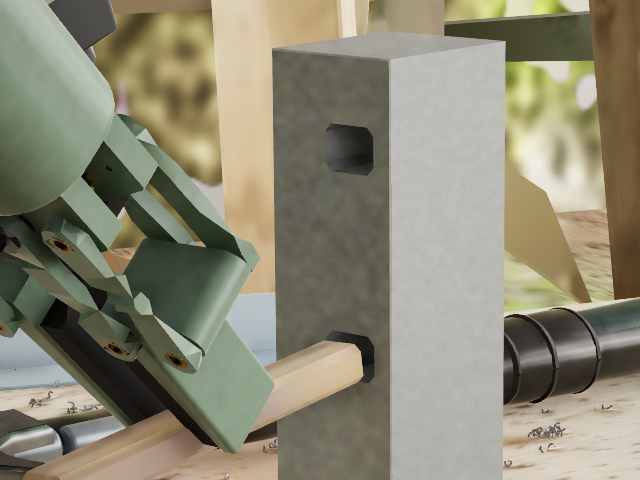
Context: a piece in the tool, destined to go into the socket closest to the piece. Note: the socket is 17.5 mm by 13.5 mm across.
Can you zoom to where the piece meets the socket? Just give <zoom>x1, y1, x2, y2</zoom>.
<zoom>270, 270, 450, 450</zoom>
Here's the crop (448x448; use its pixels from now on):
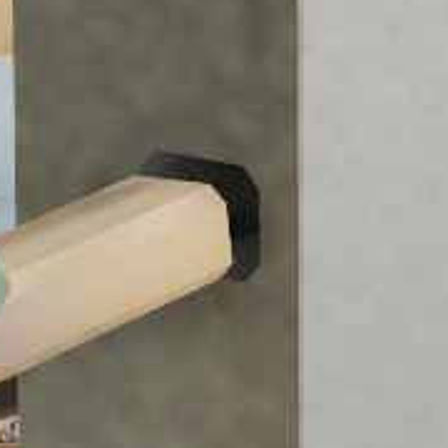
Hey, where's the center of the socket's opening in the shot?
(200, 215)
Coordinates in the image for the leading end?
(177, 226)
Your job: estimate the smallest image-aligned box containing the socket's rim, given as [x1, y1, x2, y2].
[140, 146, 260, 286]
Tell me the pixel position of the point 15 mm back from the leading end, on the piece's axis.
(92, 265)
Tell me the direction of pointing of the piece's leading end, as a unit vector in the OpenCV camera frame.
[0.63, -0.25, 0.74]
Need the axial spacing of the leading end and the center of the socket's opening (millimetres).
6
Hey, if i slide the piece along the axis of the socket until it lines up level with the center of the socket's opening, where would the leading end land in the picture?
(213, 215)
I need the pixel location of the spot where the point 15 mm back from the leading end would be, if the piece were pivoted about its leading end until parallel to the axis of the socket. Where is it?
(89, 253)
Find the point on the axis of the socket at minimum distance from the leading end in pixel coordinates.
(163, 227)
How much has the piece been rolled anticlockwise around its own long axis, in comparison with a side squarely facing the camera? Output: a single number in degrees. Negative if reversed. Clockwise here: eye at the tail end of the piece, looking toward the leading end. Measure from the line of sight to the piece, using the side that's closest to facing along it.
-24.0
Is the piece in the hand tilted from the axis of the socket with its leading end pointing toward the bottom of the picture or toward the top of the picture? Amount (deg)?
5.1° up
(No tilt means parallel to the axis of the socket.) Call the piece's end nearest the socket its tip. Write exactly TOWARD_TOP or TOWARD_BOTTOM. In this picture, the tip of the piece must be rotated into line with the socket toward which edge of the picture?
TOWARD_BOTTOM
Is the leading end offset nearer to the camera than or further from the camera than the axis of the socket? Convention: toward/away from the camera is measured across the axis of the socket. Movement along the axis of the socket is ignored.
Nearer
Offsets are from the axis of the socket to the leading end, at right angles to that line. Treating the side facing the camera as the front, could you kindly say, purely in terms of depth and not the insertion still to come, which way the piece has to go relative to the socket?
Toward the back
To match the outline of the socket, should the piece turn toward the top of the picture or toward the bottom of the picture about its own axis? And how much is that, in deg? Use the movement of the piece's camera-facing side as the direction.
3.3° down
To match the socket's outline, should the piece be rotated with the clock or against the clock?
with
